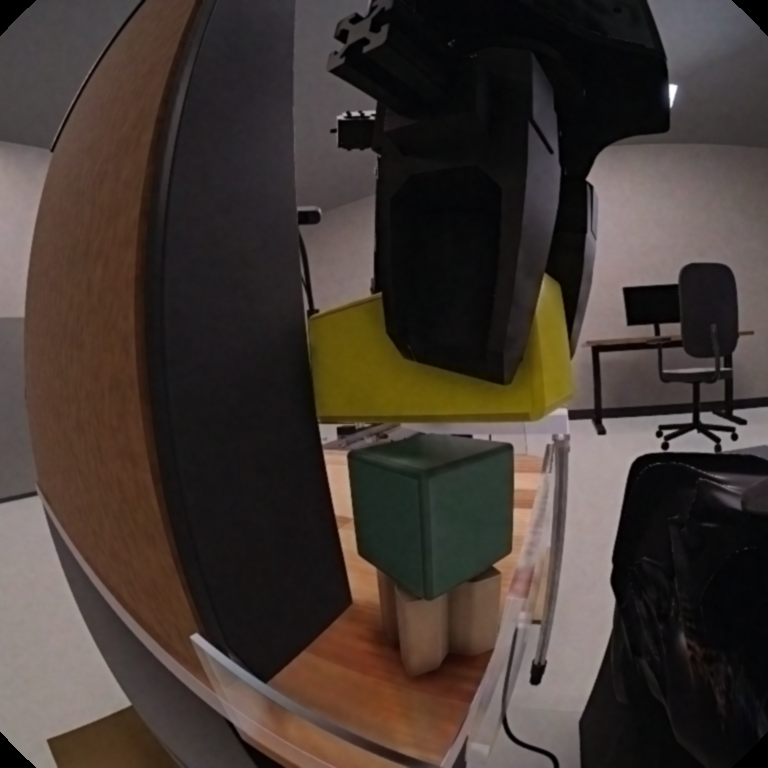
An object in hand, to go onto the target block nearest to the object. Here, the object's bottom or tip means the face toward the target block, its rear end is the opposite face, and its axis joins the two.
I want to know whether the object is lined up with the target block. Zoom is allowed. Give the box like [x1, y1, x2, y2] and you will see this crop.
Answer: [250, 240, 690, 680]
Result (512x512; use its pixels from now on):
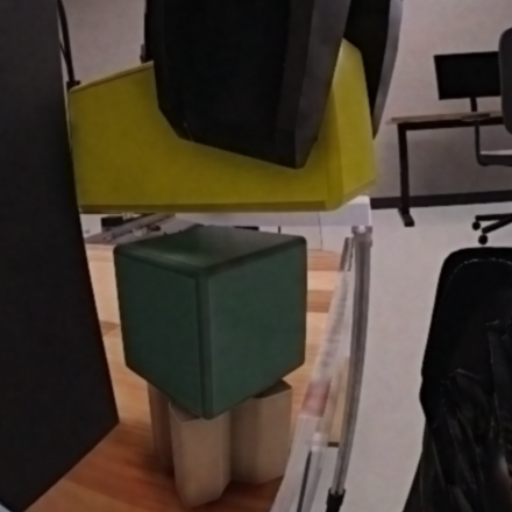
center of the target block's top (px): [207, 241]
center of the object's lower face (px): [219, 203]
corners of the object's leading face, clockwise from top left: [75, 213], [156, 197], [377, 188], [340, 213]
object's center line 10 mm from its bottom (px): [214, 155]
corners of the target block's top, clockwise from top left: [109, 244], [212, 222], [310, 234], [199, 271]
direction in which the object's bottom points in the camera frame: [0.10, 0.99, 0.01]
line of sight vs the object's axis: 83°
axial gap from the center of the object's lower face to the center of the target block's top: 7.2 mm
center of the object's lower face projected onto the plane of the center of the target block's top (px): [221, 236]
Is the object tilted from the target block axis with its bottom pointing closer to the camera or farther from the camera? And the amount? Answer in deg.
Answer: closer, 1°
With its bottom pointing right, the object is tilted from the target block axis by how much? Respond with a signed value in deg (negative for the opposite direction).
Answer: 1
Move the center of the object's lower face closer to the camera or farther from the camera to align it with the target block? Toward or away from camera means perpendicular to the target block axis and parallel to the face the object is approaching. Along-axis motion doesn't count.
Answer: closer
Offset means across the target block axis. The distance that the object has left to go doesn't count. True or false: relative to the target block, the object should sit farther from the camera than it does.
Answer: False
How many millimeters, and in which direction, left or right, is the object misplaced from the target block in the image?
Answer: 2.8 mm, right
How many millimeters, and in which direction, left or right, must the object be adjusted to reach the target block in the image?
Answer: 2.8 mm, left
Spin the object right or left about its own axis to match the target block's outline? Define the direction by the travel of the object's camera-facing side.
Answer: left
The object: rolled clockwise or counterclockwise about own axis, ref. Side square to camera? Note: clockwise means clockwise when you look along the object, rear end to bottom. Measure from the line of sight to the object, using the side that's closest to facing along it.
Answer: clockwise
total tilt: 2°
